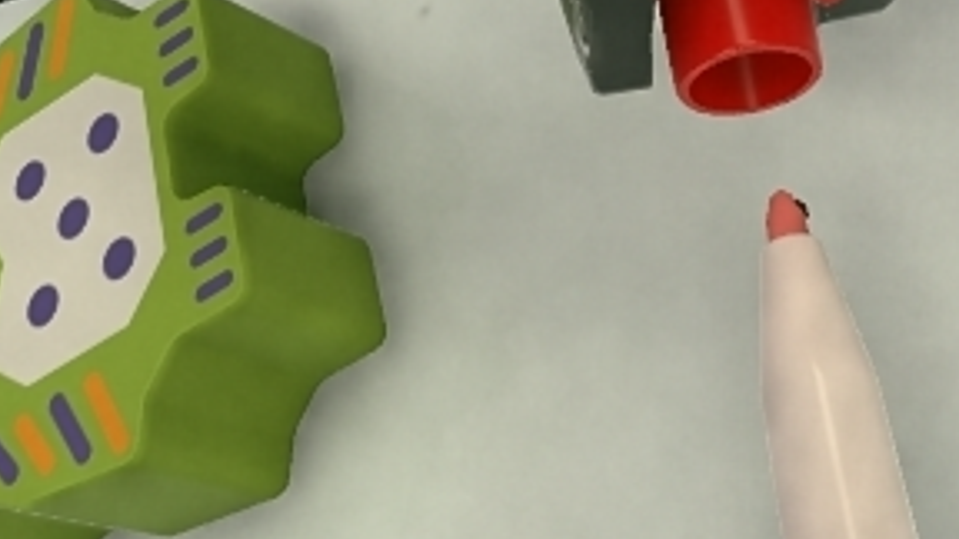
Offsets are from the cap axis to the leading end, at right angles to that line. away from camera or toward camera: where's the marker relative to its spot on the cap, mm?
away from camera, 6.7 mm

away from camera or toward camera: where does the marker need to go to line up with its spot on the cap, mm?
toward camera, 6.7 mm
